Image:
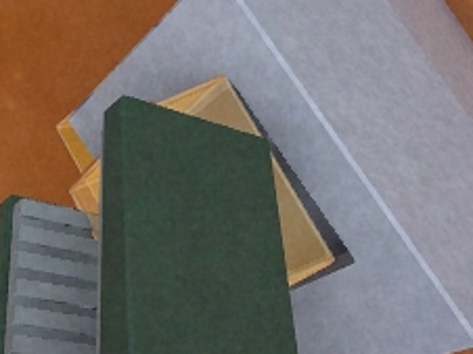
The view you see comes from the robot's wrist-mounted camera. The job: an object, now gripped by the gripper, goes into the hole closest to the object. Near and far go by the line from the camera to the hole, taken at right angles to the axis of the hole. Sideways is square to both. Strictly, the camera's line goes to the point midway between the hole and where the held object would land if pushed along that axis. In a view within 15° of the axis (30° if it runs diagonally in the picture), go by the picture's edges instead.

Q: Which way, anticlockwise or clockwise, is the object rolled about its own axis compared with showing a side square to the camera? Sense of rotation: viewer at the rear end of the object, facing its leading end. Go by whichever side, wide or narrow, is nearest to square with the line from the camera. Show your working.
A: Across its leading end, its midline runs from (174, 121) to (273, 294)
Square to the camera, that would run from (183, 114) to (262, 299)
So it's rolled about 9° anticlockwise
Answer: anticlockwise

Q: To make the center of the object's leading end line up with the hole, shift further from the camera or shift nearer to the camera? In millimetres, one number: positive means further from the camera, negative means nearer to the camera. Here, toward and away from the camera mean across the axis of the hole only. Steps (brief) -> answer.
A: Leading end at (222, 206), hole at (230, 207)
Gap along the axis ≈ 3.5 mm
Pushed straight in, it lands at (235, 196)
Its miss has a component of 10.8 px nearer to the camera
Scale that way ≈ 4.33 px/mm
Offset = 10.8 / 4.33 = 2.5 mm
Answer: 2.5

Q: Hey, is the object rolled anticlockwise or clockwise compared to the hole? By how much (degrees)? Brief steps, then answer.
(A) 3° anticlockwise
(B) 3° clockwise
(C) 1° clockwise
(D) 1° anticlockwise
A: Across its leading end, its midline runs from (174, 121) to (273, 294)
Matched to the hole, that would run from (177, 119) to (270, 296)
So it's rolled about 3° anticlockwise
Answer: A

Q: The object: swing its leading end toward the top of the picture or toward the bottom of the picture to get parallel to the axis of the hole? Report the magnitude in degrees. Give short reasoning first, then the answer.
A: Leading end at (222, 206)
10 mm back along its center line: (178, 225)
If it were straight, that would be at (183, 234)
The difference has a component of 10.6 px toward the top of the picture
At about 6.68 px/mm, that's 10.6 / 6.68 = 1.6 mm
Its rear end leans asin(1.6 / 10) = 9° that way, so its leading end points toward the bottom of the picture
Answer: up, 9°

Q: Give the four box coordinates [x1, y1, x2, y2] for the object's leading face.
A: [131, 72, 338, 323]

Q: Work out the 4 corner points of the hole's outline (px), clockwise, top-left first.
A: (127, 162), (228, 77), (356, 262), (231, 316)

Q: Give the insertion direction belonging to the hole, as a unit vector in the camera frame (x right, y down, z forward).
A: [0.67, -0.41, 0.62]

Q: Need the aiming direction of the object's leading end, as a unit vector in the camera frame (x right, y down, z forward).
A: [0.75, -0.27, 0.60]

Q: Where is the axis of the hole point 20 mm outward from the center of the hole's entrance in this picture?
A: (150, 264)

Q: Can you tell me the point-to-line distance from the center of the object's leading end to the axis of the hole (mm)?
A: 2.6 mm
